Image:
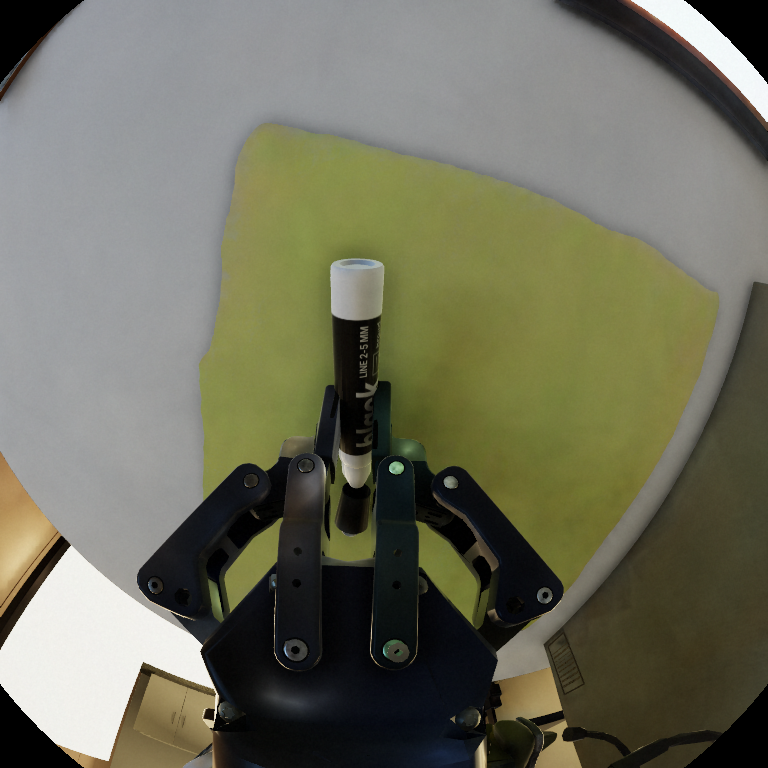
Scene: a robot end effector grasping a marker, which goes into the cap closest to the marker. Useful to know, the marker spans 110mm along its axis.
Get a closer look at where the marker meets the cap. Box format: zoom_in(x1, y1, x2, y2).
zoom_in(300, 390, 450, 540)
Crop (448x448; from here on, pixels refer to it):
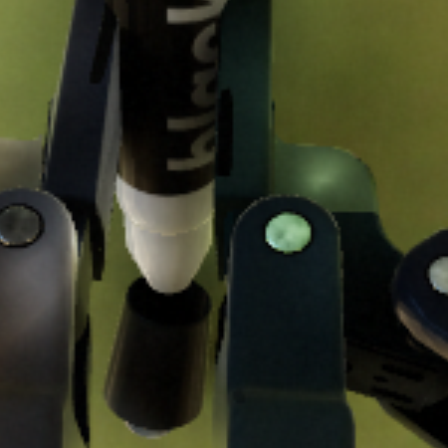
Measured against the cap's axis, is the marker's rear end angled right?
No
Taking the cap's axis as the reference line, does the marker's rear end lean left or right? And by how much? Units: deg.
Left, 6.4°
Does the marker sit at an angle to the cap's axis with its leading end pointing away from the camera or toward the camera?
Away
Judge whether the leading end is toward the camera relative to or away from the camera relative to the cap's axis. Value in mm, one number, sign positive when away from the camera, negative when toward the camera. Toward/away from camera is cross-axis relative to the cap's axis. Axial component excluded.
3
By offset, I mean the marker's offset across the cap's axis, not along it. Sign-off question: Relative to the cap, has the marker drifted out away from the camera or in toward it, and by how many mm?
Out away from the camera, 3 mm
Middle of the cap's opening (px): (168, 299)
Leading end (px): (169, 275)
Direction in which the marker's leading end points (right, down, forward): [-0.05, 0.84, 0.54]
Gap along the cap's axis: 3 mm
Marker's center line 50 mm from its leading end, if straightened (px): (213, 12)
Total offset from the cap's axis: 3 mm
